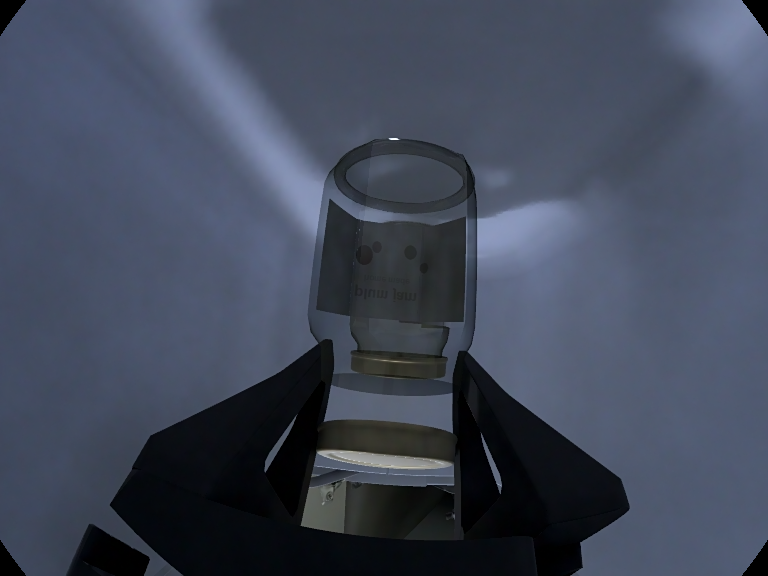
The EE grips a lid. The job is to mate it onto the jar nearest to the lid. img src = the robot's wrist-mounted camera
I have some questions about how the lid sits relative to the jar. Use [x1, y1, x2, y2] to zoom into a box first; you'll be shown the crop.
[260, 320, 500, 560]
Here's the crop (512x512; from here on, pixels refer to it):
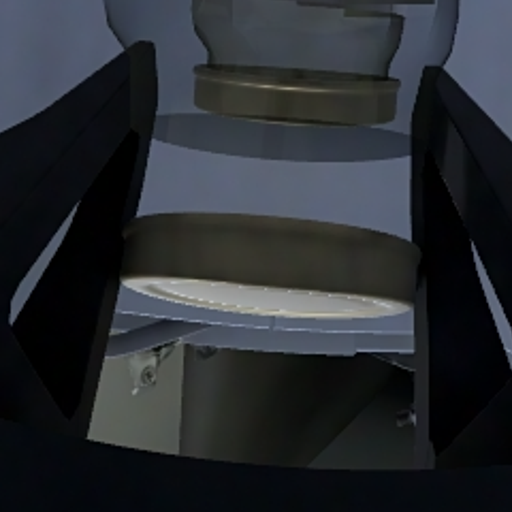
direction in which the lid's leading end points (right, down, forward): [0.09, -0.79, 0.60]
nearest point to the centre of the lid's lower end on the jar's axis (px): (266, 276)
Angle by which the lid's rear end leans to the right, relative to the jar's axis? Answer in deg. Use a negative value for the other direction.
-1
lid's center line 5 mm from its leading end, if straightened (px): (269, 275)
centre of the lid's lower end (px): (271, 247)
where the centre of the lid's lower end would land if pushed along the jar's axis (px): (281, 121)
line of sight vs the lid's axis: 80 degrees
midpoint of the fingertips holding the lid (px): (287, 81)
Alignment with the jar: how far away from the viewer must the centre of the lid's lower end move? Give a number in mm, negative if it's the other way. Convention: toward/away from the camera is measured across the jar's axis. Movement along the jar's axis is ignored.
-14.0
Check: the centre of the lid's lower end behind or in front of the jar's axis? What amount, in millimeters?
14.0 mm behind
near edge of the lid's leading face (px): (275, 214)
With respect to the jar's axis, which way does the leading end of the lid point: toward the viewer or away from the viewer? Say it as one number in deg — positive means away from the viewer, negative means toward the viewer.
+28
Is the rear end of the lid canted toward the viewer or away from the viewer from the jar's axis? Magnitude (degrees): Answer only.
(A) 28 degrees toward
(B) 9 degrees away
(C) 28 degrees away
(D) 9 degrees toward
A
